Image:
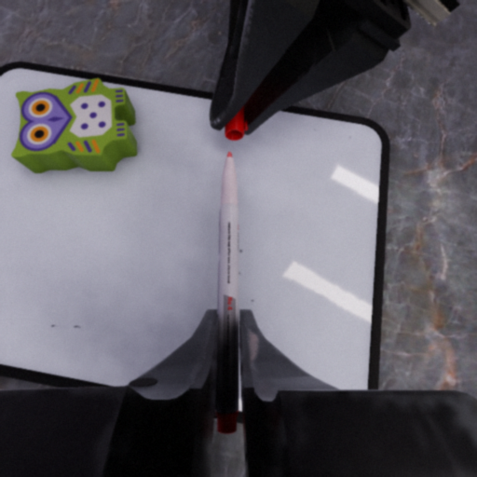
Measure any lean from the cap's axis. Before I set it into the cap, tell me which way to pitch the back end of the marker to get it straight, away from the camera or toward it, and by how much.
Away from the camera by 2.5°
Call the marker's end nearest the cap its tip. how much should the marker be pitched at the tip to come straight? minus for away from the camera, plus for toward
+2.5°
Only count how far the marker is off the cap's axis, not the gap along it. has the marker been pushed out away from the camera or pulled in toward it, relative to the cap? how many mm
pushed out away from the camera, 3.6 mm
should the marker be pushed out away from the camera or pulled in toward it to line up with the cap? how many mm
pulled in toward the camera, 3.6 mm
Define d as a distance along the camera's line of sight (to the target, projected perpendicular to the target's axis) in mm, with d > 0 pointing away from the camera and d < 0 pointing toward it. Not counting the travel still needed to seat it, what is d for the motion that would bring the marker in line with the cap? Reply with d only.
-3.6
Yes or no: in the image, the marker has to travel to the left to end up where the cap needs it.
No
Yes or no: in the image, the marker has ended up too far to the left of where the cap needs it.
Yes
